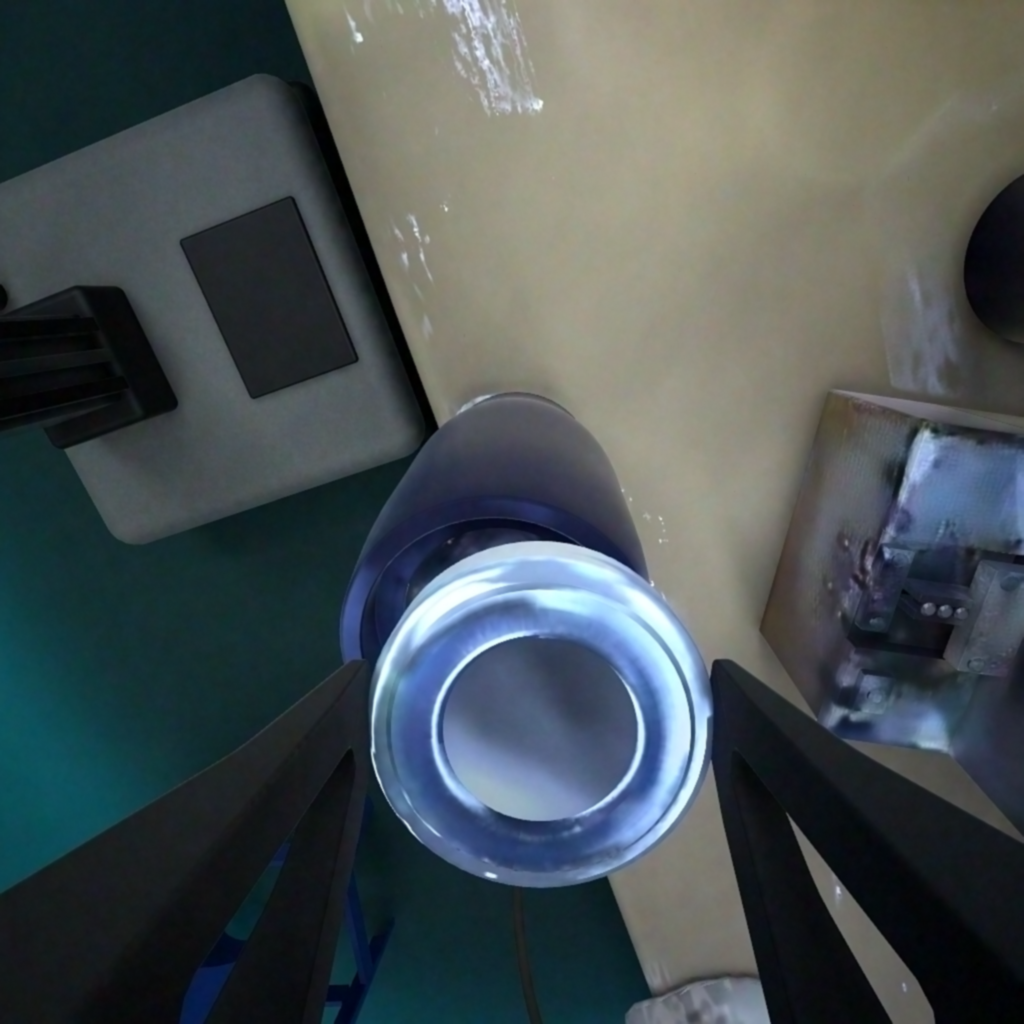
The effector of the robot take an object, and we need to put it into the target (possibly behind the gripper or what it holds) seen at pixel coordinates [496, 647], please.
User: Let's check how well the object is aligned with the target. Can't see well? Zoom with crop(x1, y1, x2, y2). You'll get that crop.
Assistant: crop(270, 340, 900, 970)
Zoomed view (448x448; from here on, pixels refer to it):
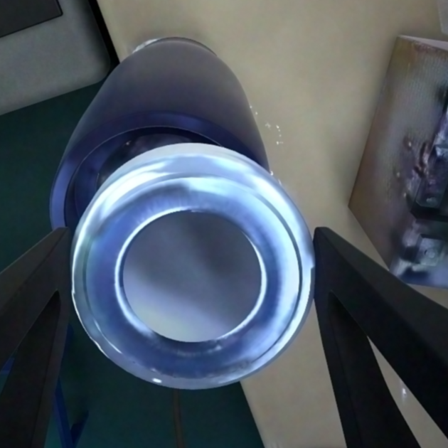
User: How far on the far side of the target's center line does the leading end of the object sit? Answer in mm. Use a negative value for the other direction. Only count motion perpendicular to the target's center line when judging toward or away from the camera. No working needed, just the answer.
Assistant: -4.0
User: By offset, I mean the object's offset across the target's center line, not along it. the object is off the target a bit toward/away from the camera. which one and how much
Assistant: toward, 4.0 mm
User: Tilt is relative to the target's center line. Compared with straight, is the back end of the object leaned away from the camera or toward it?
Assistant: Toward the camera
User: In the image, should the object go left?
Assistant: Yes
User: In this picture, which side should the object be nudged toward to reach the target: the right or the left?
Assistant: It should be nudged toward the left.
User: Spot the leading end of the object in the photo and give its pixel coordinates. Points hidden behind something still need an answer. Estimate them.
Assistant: (190, 253)
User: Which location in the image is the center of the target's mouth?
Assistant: (161, 218)
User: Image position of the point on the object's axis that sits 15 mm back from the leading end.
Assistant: (191, 279)
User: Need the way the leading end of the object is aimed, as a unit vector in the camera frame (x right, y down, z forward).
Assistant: [0.02, -0.14, 0.99]
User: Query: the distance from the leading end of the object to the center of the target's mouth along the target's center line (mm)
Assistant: 24.1 mm
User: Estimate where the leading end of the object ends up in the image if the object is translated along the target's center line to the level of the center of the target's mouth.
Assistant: (190, 209)
